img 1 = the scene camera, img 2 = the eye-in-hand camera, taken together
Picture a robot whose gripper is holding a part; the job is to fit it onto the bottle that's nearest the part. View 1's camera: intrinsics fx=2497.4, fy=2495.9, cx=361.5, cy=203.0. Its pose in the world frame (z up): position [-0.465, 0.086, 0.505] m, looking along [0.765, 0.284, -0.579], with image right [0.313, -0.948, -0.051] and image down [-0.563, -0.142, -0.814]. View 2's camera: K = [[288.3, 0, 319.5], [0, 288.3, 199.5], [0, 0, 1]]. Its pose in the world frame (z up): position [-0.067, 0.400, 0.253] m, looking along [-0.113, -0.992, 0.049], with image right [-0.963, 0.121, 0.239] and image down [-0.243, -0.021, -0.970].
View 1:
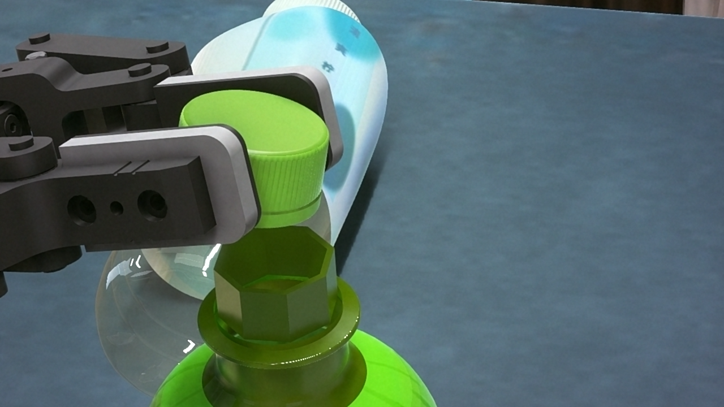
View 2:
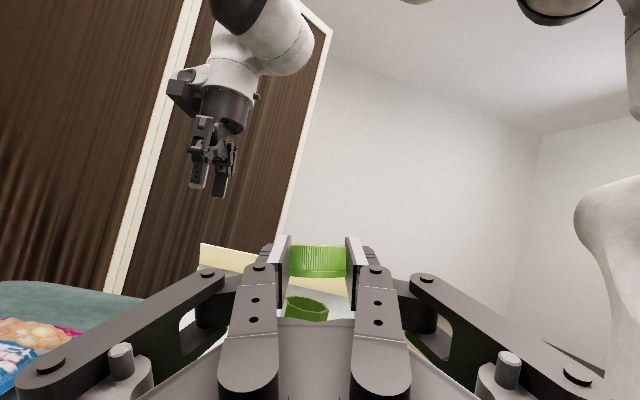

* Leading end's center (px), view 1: (244, 191)
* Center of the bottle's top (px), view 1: (273, 258)
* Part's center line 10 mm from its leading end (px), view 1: (251, 147)
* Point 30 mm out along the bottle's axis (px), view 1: (262, 135)
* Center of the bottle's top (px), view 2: (306, 303)
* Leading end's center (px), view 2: (317, 275)
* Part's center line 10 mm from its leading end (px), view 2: (317, 256)
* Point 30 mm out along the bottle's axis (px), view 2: (320, 248)
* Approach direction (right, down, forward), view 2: [-0.24, 0.97, -0.05]
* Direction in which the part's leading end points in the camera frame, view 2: [-0.02, 0.98, -0.18]
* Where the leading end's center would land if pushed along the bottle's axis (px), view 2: (309, 307)
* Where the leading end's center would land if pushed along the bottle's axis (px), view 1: (251, 259)
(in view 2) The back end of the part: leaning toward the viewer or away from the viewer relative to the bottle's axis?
Away
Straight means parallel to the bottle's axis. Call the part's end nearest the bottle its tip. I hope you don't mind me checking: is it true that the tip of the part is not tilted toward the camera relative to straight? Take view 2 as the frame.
No
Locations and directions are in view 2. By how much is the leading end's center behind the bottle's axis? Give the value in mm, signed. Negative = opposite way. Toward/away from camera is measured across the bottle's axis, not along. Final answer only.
-4
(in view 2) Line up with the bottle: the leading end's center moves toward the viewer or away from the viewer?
Away
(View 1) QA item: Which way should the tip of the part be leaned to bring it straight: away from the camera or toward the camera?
The tip should be leaned 7.3° away from the camera.
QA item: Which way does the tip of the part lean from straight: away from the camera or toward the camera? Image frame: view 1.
The tip leans 7.3° toward the camera.
